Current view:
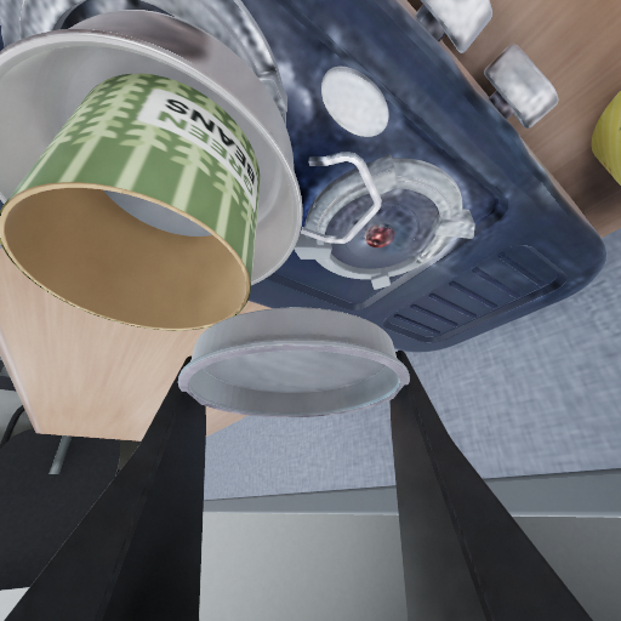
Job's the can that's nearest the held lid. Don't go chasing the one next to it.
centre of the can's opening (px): (140, 278)
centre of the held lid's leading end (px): (295, 357)
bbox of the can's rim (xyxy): [6, 188, 246, 328]
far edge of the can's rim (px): (151, 327)
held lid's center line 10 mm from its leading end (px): (295, 389)
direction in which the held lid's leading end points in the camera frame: [-0.03, -0.85, 0.52]
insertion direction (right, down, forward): [-0.02, -0.85, 0.53]

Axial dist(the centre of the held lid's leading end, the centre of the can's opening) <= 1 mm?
no
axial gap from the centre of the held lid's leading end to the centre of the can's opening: 1.82 cm
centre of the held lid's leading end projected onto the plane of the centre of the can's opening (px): (295, 307)

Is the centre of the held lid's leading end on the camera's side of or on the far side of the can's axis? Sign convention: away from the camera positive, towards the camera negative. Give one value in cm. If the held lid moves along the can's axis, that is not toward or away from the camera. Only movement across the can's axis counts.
0.24

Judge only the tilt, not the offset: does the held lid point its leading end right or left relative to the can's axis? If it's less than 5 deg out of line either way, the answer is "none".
none

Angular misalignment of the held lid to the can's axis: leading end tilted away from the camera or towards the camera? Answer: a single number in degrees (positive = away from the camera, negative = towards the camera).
-1
